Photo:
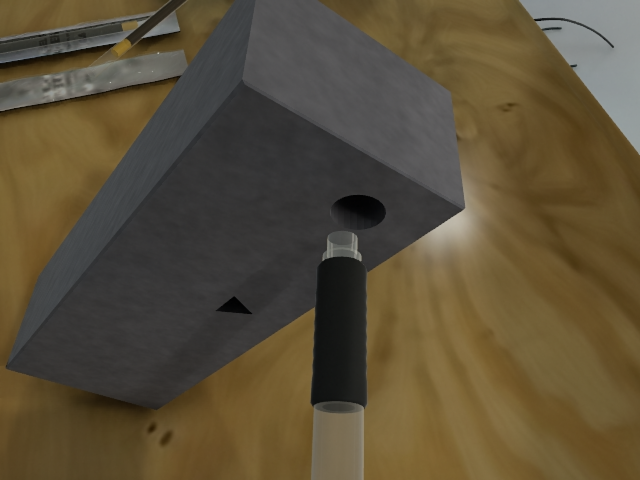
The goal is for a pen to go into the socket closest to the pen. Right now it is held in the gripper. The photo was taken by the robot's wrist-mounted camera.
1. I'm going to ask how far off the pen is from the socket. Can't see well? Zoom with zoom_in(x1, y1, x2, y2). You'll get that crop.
zoom_in(170, 190, 430, 450)
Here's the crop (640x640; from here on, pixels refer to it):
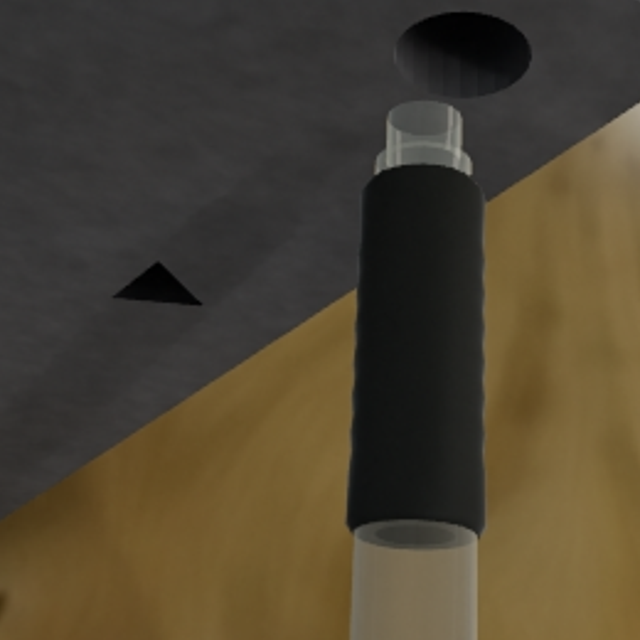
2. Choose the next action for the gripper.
Swing the pen's back end 8 deg closer to the camera, pivoting on its leading end. Move the pen 3 mm right and 1 mm farther from the camera. Then slide it straight in.
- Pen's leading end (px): (424, 118)
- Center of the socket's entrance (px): (462, 56)
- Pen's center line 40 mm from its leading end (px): (414, 574)
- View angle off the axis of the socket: 51 deg
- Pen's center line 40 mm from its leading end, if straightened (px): (415, 553)
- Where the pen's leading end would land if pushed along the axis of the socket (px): (425, 51)
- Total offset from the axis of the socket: 3 mm
